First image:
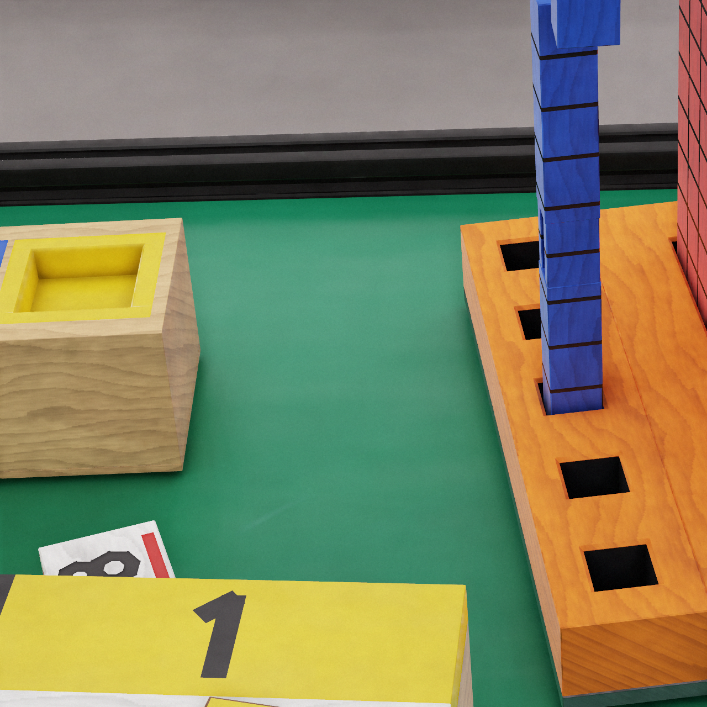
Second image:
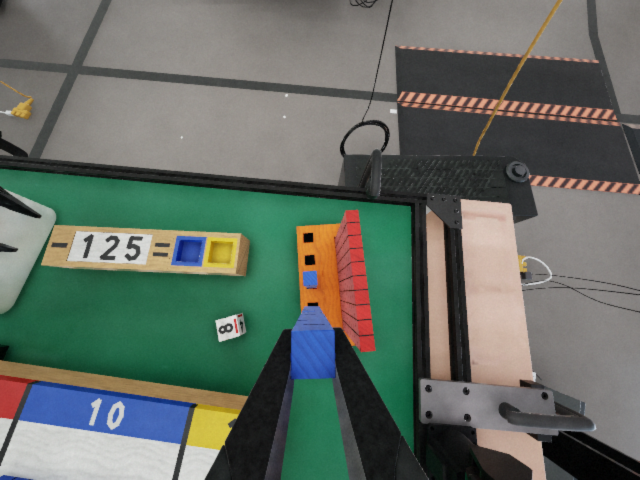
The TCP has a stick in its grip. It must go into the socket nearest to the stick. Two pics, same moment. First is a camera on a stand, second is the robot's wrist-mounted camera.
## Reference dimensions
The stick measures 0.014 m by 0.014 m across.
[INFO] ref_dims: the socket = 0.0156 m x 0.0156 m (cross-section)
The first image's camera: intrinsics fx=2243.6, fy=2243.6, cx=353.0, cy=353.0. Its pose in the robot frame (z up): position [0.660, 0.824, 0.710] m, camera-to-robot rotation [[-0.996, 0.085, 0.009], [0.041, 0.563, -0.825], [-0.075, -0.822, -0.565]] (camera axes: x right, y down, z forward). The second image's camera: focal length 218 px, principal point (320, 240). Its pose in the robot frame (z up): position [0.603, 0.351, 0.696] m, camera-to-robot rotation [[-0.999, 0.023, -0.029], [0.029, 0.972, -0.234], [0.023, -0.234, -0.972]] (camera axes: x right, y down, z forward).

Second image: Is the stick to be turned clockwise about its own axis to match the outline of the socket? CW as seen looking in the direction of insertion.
no

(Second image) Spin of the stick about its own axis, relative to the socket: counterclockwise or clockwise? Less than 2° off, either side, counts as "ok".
clockwise

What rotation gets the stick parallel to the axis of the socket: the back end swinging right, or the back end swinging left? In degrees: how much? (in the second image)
left, 1°

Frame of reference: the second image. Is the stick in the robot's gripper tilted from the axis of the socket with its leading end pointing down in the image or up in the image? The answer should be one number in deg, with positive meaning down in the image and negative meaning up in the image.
0

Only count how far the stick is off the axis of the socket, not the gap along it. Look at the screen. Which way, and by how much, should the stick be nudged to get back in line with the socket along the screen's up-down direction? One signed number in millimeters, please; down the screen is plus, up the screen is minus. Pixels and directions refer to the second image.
+2.8 mm

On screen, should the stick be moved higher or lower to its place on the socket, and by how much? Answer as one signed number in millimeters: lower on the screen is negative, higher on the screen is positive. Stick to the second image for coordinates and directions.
-2.8 mm

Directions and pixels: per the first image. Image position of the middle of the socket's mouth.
(594, 474)

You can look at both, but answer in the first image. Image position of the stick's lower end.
(585, 33)

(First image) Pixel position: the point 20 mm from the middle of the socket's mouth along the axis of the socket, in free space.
(593, 411)

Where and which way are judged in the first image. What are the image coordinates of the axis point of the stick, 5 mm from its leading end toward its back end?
(585, 13)

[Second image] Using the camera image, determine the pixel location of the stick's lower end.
(311, 314)

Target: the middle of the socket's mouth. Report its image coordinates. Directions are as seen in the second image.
(313, 308)

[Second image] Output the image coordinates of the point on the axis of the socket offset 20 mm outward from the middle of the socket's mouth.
(312, 309)

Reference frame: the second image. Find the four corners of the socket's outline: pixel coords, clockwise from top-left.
(307, 302), (318, 301), (318, 313), (307, 314)

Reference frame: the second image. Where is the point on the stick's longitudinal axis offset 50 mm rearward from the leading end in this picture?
(312, 320)

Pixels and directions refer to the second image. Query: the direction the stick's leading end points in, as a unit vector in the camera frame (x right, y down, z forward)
[-0.04, 0.24, 0.97]

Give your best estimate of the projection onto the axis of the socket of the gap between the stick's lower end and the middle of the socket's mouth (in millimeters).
122.8 mm

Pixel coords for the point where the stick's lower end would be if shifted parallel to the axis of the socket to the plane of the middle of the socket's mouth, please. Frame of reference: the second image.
(313, 306)

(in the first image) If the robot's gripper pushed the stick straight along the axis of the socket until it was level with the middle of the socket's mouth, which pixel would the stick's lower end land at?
(593, 467)

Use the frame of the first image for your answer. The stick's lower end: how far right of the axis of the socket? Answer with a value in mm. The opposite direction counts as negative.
-0.2
